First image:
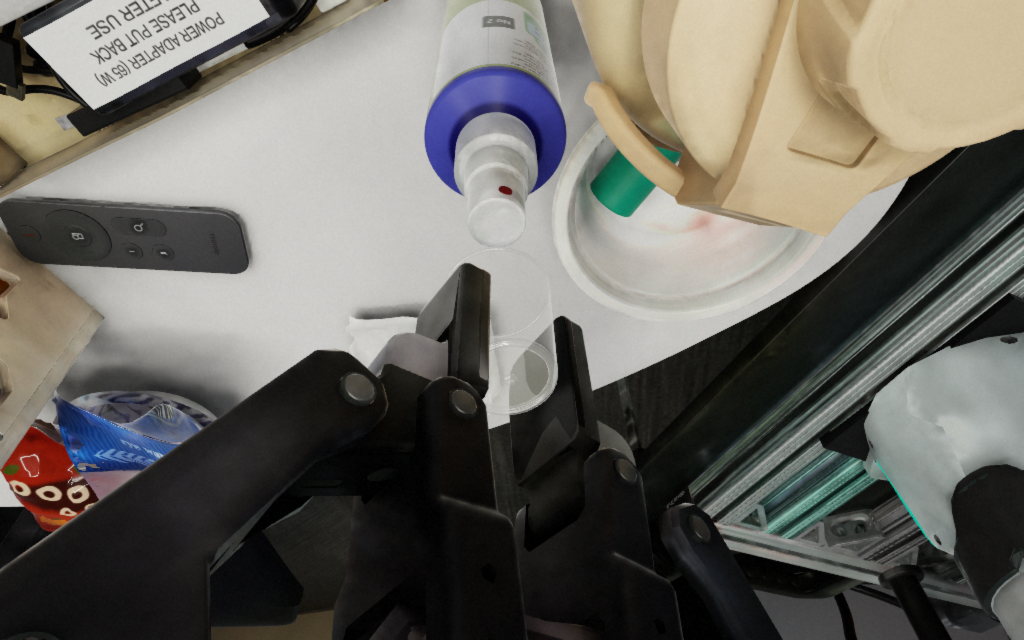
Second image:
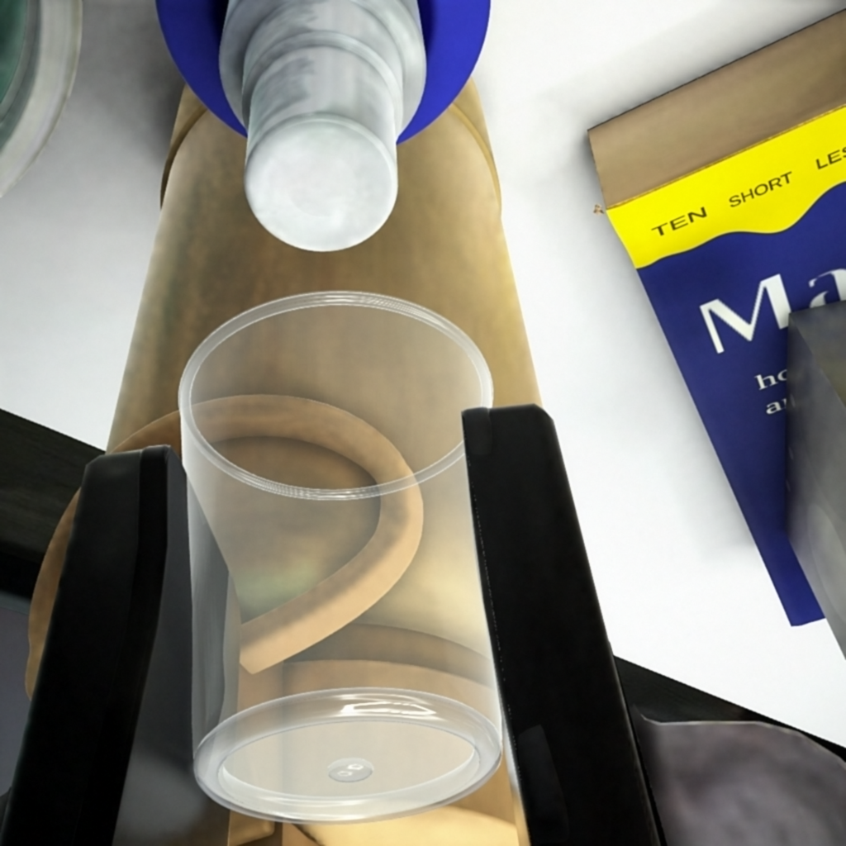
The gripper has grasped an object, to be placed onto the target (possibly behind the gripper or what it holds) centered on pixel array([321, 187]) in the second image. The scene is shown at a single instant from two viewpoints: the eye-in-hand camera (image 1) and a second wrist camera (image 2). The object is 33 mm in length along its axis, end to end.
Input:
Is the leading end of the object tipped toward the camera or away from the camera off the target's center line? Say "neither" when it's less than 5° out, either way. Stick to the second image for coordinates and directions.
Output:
Toward

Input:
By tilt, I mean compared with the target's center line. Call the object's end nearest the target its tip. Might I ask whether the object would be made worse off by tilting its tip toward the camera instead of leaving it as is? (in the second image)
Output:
Yes

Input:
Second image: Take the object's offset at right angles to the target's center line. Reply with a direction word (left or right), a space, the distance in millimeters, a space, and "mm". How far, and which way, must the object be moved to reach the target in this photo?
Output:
left 1.8 mm

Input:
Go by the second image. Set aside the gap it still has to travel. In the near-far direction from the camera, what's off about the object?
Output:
It's too far from the camera.

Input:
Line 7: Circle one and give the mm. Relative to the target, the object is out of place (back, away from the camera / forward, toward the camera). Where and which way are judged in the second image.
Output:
Back, away from the camera, 1.1 mm

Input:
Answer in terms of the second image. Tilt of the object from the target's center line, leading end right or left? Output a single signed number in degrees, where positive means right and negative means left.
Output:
-1

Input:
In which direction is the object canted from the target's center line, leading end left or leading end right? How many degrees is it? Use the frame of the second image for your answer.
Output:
Left, 1°
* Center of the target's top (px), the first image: (496, 224)
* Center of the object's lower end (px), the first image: (496, 294)
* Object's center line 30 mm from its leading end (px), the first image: (507, 370)
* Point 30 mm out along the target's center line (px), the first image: (498, 287)
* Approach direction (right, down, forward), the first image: [-0.03, -0.67, 0.75]
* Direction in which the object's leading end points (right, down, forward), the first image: [-0.10, -0.58, 0.81]
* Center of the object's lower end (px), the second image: (338, 403)
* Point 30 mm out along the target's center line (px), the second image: (318, 358)
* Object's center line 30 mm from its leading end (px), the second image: (348, 729)
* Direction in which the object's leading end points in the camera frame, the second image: [-0.08, -0.77, 0.63]
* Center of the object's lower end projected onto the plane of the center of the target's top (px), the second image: (337, 196)
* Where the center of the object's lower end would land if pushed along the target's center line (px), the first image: (495, 218)

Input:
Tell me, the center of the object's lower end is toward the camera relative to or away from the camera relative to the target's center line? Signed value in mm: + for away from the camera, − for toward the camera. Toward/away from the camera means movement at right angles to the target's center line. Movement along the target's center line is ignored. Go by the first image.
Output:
-2.0
